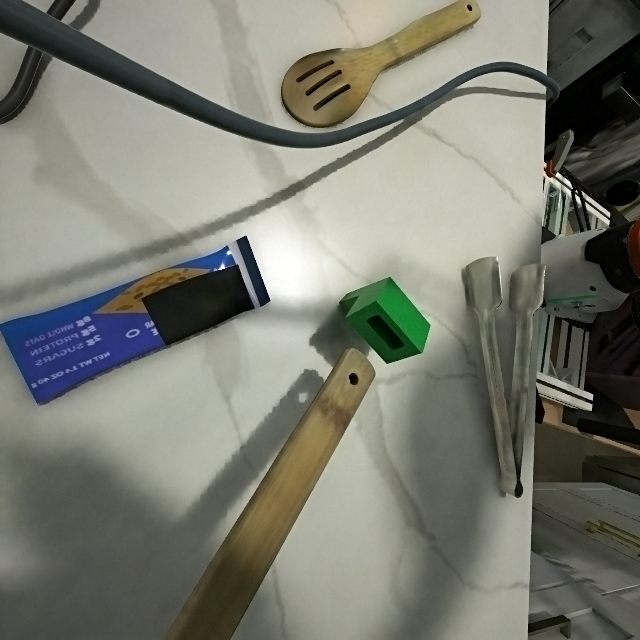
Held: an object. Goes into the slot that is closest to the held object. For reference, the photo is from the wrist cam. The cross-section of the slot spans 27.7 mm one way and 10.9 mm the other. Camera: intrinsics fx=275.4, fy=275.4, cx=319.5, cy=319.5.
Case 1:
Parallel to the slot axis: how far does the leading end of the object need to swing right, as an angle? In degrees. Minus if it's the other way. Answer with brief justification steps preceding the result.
Leading end at (362, 357)
50 mm back along its center line: (323, 422)
If it were straight, that would be at (330, 421)
The difference has a component of 5.8 px left
At about 1.88 px/mm, that's 5.8 / 1.88 = 3.1 mm
Its rear end leans asin(3.1 / 50) = 4° that way, so its leading end points right
=> -4
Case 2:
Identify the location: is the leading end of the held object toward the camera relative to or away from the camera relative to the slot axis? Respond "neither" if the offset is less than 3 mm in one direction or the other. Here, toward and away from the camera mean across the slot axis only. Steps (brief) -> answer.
Leading end at (362, 357), slot at (385, 333)
Gap along the axis ≈ 10.8 mm
Pushed straight in, it lands at (367, 346)
Its miss has a component of 19.6 px away from the camera
Scale that way ≈ 1.06 px/mm
Offset = 19.6 / 1.06 = 18.5 mm
=> away
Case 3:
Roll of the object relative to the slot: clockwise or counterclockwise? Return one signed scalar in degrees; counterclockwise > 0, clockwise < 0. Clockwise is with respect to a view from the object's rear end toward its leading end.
2
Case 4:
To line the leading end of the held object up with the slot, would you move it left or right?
right
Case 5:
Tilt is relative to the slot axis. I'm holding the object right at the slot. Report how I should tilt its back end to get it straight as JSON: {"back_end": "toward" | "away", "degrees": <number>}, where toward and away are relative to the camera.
{"back_end": "toward", "degrees": 5}
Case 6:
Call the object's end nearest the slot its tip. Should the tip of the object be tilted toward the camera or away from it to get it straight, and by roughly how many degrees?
Away from the camera, 5°
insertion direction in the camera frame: [0.45, -0.60, 0.66]
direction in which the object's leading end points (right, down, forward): [0.51, -0.63, 0.58]
